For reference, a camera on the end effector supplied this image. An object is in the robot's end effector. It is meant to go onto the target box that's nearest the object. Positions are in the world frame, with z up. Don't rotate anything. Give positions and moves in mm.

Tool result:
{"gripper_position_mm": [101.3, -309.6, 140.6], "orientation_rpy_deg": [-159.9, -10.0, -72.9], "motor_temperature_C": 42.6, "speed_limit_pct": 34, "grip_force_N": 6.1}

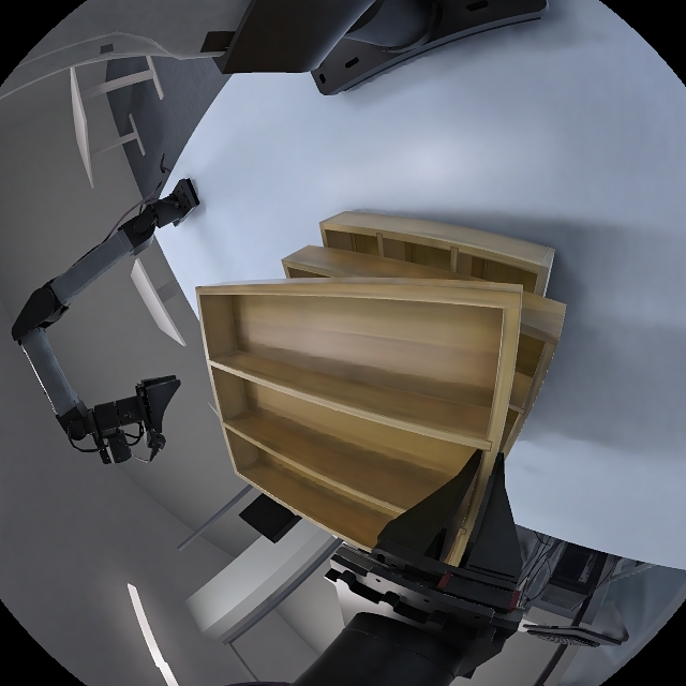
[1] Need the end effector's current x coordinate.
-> 101.3 mm

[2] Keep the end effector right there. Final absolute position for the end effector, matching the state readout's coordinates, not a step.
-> [101.3, -309.6, 140.6]
